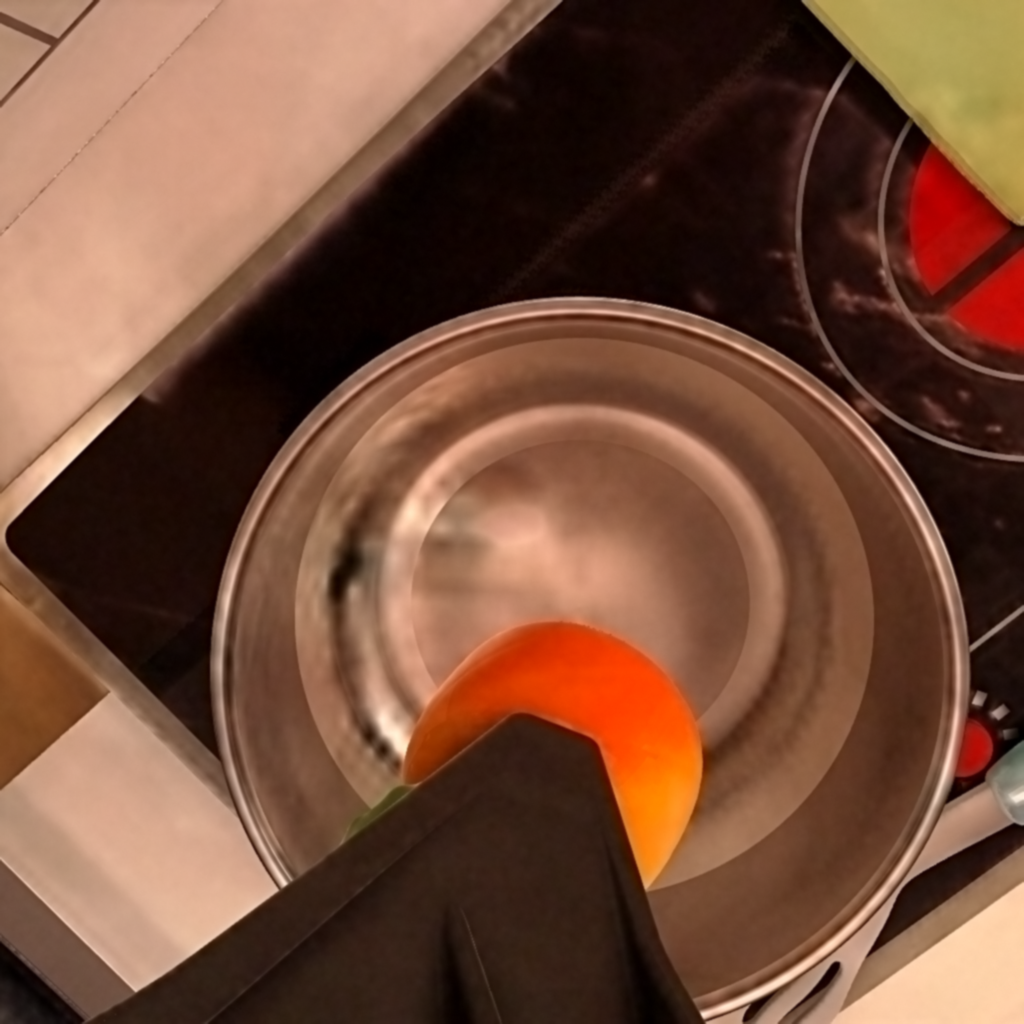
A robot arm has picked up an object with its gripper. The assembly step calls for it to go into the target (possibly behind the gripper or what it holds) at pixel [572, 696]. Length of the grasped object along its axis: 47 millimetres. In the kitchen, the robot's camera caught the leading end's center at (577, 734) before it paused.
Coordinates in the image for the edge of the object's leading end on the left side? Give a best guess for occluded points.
(460, 710)
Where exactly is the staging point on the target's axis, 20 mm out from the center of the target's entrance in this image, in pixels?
(572, 750)
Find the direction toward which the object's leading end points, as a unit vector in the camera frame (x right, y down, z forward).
[0.39, -0.33, 0.86]
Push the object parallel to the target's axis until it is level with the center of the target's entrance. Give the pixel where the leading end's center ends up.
(577, 701)
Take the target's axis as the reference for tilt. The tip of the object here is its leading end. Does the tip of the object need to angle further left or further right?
Further left
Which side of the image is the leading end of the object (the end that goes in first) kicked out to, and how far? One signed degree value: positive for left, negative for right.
-19.7°
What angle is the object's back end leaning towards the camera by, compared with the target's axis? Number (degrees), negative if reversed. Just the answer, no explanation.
-8.5
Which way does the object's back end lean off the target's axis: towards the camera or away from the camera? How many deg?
Away, 8.5°
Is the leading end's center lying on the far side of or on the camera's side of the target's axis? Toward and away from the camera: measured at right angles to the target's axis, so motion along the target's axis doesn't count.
Far side
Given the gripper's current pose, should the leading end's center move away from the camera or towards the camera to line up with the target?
Towards
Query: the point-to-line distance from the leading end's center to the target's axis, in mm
1.1 mm
